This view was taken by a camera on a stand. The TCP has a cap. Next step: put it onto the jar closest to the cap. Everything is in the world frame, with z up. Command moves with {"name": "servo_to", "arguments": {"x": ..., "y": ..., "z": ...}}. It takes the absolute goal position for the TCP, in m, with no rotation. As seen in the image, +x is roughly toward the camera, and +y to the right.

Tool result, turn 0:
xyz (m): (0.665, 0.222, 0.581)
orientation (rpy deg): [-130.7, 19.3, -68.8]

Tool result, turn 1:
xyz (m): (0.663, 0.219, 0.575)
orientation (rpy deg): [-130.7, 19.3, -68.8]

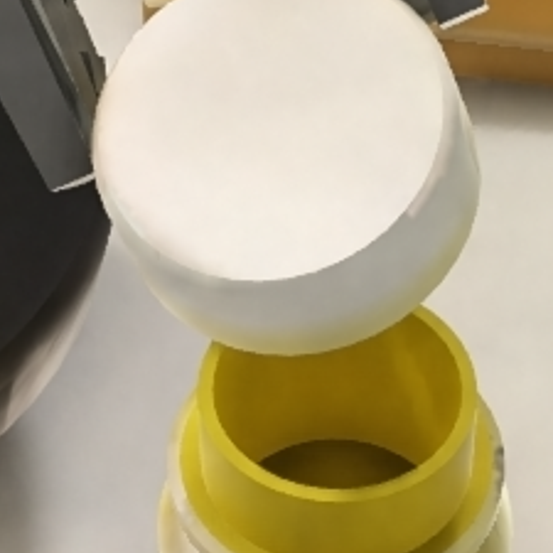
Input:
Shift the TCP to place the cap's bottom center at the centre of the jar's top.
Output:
{"name": "servo_to", "arguments": {"x": 0.666, "y": 0.222, "z": 0.553}}

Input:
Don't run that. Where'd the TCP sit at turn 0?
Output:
(0.665, 0.222, 0.581)

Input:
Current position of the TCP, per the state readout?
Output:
(0.663, 0.219, 0.575)
